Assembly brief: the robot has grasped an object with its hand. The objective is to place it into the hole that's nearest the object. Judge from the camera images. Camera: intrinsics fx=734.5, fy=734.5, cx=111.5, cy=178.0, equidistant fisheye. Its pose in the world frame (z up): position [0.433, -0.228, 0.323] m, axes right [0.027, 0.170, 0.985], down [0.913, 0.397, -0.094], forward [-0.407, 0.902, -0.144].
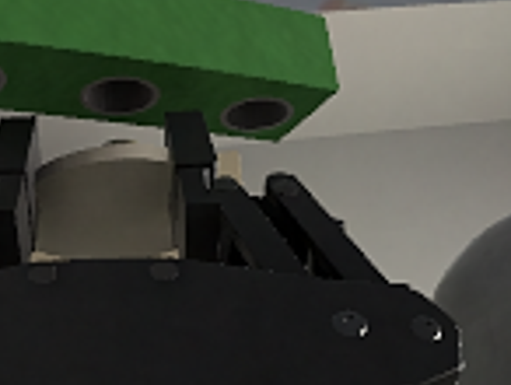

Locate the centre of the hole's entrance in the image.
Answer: (119, 96)

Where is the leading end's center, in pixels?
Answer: (120, 146)

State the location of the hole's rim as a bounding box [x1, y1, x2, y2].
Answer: [85, 79, 154, 112]

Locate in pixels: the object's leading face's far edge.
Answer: (121, 159)

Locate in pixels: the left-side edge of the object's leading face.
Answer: (95, 148)

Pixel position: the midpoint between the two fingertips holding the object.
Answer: (101, 158)

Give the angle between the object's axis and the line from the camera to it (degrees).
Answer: 59.3

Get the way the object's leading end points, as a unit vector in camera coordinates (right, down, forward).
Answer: [-0.03, -0.88, 0.47]

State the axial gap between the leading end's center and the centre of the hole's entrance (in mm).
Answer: 12.1

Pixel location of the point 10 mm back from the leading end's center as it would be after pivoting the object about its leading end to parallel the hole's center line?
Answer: (122, 190)

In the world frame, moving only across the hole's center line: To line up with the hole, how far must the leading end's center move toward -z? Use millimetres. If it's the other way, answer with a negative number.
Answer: -0.2

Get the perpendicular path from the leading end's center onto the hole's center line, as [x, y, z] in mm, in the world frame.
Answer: [0.0, 0.0, 0.2]

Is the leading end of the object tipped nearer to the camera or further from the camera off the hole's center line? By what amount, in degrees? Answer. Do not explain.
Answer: 5.9° further

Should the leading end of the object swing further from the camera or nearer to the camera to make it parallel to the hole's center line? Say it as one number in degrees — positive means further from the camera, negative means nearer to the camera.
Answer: -5.9

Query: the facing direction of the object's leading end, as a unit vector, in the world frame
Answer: [-1.00, 0.07, -0.02]
